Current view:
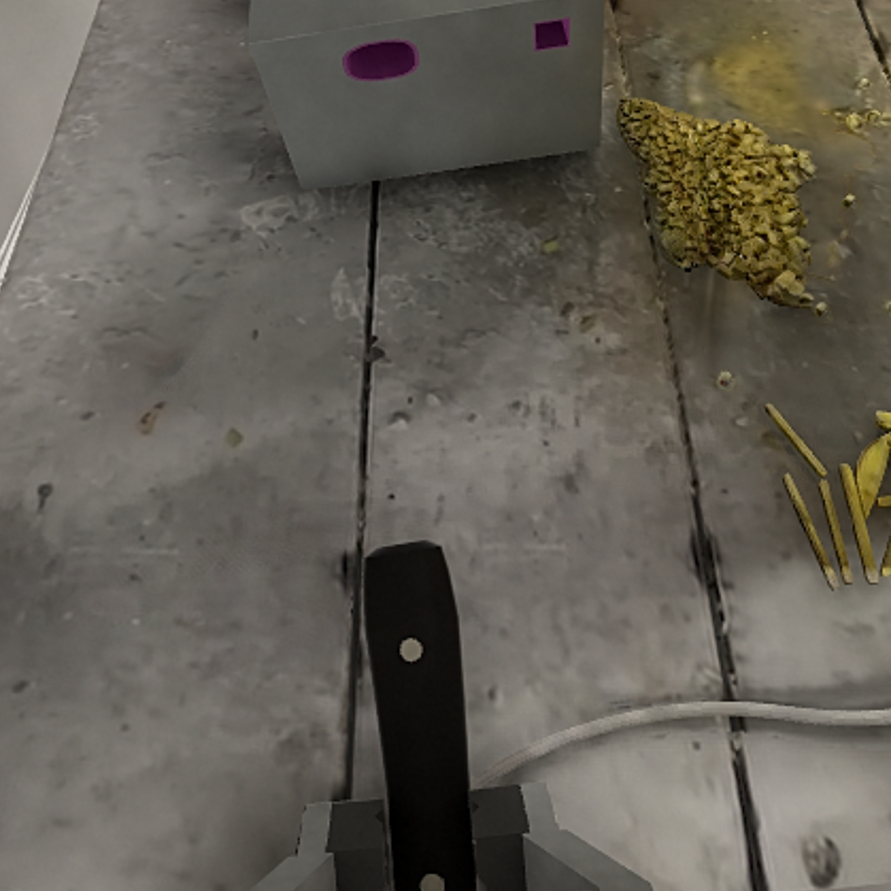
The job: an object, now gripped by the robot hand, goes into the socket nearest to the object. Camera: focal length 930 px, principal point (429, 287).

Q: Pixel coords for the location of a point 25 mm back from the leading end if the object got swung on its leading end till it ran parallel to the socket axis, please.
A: (414, 674)
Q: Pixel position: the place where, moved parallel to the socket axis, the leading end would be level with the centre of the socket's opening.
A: (374, 71)
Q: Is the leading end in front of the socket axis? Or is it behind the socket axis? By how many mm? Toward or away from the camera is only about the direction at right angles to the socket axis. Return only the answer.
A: 3.6 mm behind
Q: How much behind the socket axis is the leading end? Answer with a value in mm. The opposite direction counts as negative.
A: 3.6
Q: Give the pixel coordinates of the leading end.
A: (405, 541)
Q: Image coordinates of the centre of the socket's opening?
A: (381, 61)
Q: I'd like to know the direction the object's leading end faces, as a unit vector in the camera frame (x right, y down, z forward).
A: [-0.08, -0.97, 0.22]
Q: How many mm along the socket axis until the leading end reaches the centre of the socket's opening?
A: 137.7 mm
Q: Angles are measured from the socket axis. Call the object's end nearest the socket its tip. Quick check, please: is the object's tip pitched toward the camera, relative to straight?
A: Yes
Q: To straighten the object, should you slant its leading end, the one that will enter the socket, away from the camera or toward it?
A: away
